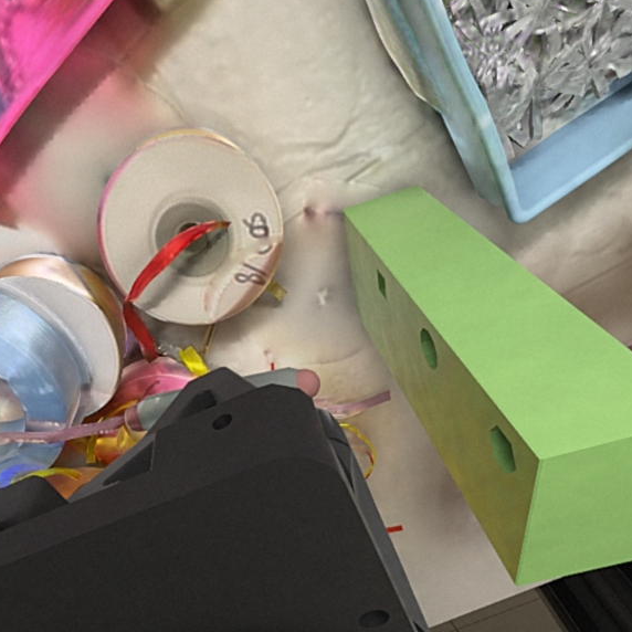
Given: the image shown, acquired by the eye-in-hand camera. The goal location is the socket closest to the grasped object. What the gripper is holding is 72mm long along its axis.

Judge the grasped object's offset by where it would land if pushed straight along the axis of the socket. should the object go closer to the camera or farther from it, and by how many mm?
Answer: farther from the camera, 3.9 mm

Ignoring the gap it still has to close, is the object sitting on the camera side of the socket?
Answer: Yes

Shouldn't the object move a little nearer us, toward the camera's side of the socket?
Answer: No

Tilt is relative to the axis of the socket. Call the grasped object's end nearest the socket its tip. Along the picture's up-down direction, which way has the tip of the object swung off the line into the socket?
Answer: Downward

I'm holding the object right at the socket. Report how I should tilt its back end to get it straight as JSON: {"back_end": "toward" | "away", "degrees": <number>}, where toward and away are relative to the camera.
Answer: {"back_end": "toward", "degrees": 22}

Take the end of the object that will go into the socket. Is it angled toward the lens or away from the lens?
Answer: Toward the lens
